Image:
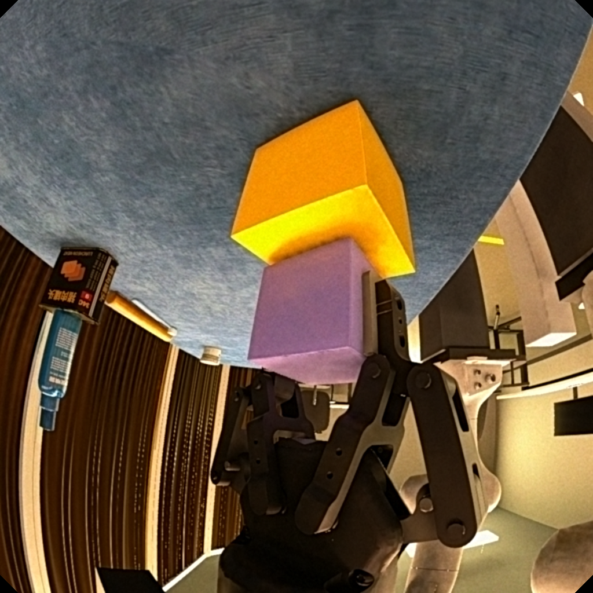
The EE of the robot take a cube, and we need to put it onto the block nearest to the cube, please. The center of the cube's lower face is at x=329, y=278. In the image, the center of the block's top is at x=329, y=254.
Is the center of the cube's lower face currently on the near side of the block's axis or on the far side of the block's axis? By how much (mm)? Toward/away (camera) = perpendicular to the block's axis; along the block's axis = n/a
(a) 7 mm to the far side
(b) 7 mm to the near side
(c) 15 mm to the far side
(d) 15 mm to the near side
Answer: c
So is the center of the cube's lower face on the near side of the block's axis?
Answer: no
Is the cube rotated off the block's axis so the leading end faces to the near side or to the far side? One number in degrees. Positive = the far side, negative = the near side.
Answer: 6
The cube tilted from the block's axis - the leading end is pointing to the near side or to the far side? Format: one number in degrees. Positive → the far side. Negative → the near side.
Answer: 6
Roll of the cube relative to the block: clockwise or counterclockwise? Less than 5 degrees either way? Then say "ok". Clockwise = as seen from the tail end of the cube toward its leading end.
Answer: ok
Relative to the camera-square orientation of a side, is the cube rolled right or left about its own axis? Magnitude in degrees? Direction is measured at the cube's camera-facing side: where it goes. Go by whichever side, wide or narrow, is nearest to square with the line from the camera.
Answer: left, 32 degrees
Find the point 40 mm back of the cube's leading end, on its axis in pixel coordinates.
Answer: x=325, y=351
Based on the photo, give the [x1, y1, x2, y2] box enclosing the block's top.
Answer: [229, 184, 416, 293]
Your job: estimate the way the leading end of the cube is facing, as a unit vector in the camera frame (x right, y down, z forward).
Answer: [0.10, -0.87, 0.49]
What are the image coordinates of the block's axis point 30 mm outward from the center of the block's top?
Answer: x=326, y=311
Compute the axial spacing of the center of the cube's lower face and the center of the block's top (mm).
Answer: 6 mm
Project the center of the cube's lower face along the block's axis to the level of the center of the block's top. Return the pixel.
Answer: x=330, y=268
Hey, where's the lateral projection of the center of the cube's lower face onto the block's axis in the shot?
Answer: x=329, y=264
